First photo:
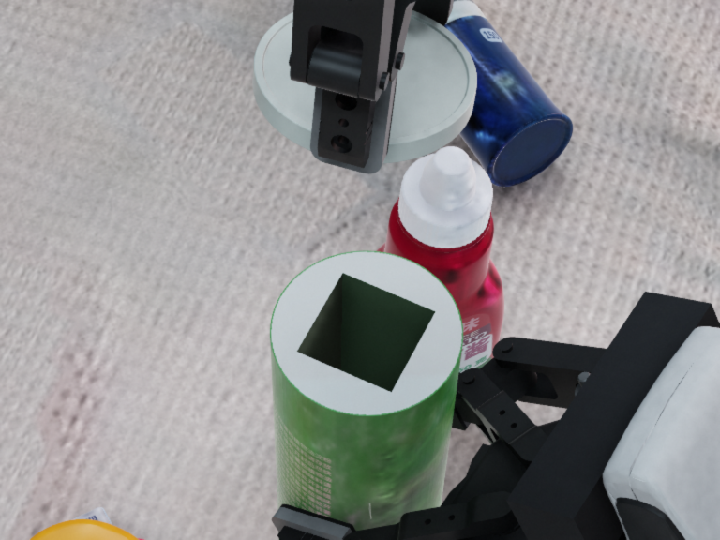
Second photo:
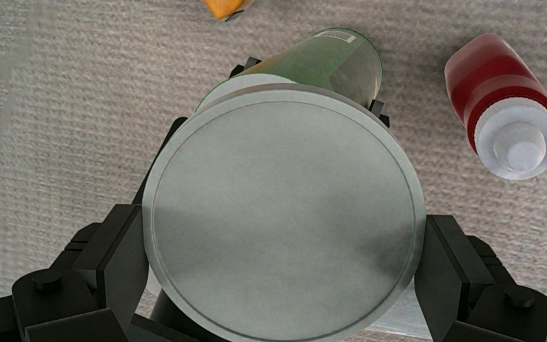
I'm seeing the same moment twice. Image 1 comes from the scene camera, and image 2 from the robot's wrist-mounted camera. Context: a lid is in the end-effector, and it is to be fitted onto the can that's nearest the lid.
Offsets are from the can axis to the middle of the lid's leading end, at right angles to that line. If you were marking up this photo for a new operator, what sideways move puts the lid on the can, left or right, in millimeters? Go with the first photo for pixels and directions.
Right, 5 mm

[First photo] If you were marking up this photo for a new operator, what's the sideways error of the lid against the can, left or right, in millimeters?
Left, 5 mm

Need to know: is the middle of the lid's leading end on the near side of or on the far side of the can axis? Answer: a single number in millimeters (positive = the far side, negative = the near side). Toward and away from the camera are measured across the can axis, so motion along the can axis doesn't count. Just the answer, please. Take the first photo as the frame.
32

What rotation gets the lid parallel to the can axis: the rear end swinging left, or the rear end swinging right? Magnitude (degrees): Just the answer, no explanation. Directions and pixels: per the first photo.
Left, 3 deg

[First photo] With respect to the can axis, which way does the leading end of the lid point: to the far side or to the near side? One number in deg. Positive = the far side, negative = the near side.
-11

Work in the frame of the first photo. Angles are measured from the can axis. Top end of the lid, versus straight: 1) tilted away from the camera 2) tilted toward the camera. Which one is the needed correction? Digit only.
2
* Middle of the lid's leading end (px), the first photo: (363, 88)
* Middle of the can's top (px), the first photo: (366, 330)
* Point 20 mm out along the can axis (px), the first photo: (368, 299)
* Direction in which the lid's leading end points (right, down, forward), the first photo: [-0.09, 0.70, 0.71]
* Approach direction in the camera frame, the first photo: [-0.03, 0.55, 0.83]
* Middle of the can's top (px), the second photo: (262, 153)
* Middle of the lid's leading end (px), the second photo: (283, 217)
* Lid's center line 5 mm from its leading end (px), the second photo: (282, 225)
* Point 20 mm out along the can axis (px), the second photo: (249, 168)
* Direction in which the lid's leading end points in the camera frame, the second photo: [0.04, -0.33, 0.94]
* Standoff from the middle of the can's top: 92 mm
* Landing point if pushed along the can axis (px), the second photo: (335, 127)
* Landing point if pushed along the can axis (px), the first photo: (355, 253)

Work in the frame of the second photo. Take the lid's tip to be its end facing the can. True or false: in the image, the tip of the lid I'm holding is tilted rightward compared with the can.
False

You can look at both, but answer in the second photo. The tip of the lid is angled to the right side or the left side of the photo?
It is angled to the left side.

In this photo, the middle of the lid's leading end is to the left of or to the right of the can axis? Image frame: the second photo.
Right
